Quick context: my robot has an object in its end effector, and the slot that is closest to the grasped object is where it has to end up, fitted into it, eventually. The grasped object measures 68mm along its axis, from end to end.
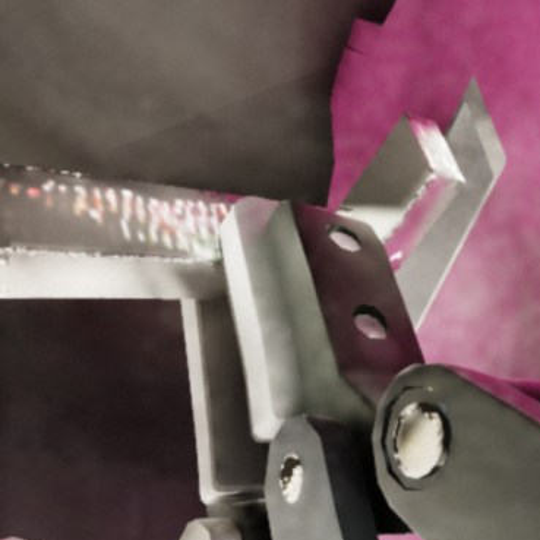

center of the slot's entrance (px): (412, 274)
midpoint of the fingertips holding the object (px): (263, 252)
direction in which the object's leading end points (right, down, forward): [0.74, 0.00, 0.67]
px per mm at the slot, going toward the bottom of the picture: 5.2
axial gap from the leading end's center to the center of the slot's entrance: 9 mm
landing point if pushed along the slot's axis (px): (412, 275)
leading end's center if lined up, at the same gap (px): (366, 271)
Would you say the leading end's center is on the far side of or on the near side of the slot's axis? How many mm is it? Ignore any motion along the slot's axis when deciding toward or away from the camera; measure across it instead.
0 mm
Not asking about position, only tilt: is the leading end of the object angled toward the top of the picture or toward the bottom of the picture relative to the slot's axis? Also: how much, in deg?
1° up
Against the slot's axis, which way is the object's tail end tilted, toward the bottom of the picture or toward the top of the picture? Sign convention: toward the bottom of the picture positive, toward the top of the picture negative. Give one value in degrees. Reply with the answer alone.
1
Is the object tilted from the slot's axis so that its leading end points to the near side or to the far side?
far side
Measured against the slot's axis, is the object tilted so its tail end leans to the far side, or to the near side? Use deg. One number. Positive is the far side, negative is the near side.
-20
